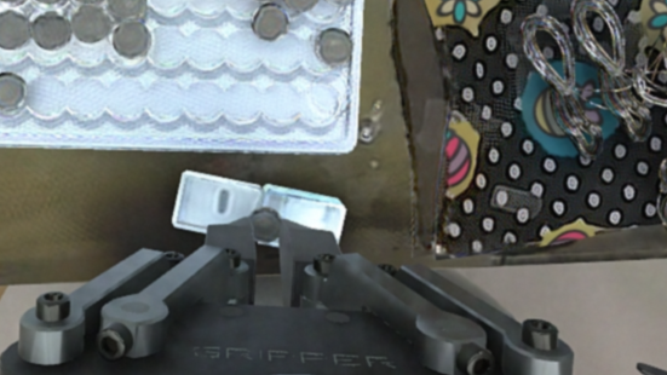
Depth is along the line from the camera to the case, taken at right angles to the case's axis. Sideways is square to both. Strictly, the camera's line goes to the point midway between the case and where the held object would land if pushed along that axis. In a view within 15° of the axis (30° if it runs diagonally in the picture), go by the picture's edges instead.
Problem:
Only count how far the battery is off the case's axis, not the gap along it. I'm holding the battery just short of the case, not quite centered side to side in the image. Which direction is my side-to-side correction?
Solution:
Rightward.
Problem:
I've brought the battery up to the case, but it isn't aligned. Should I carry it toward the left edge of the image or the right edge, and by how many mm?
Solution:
The right edge, 10.4 mm
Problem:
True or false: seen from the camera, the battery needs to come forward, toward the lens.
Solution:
False
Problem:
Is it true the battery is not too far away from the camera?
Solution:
Yes
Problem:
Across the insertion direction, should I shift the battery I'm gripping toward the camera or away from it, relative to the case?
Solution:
I should shift it away from the camera.
